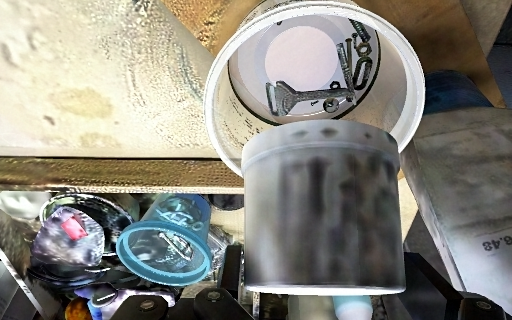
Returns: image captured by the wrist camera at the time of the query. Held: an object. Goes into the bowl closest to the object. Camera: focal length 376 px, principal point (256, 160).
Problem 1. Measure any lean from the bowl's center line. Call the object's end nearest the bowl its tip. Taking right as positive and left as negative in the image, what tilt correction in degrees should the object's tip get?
-7°
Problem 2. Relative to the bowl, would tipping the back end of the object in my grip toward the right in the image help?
Yes
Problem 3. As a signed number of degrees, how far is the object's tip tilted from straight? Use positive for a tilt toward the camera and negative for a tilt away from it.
+26°
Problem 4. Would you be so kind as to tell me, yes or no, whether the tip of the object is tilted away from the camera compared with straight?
No
